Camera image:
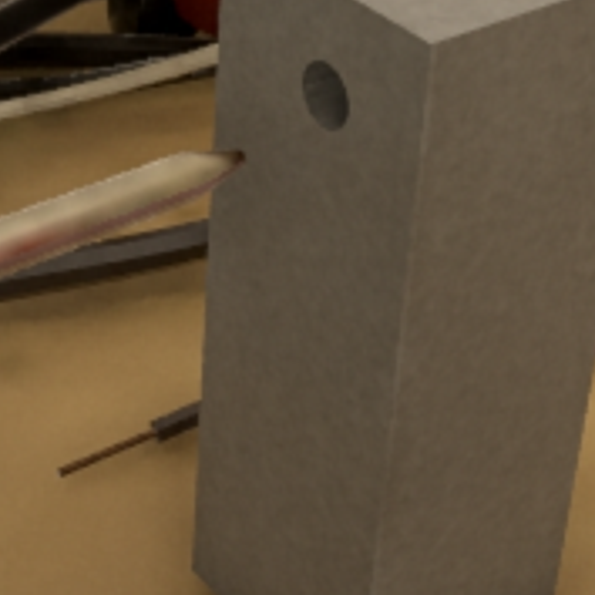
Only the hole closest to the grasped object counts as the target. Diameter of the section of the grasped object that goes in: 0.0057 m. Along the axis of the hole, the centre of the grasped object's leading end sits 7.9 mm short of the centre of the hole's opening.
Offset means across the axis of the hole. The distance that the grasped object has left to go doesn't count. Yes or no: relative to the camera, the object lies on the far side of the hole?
Yes
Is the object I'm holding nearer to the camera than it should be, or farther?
It's farther than it should be.
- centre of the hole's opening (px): (325, 95)
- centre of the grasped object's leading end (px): (240, 157)
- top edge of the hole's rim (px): (313, 60)
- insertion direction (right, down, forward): [0.73, -0.23, 0.64]
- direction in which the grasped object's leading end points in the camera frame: [0.66, -0.22, 0.71]
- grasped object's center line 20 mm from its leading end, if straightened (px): (92, 210)
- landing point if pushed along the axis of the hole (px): (293, 138)
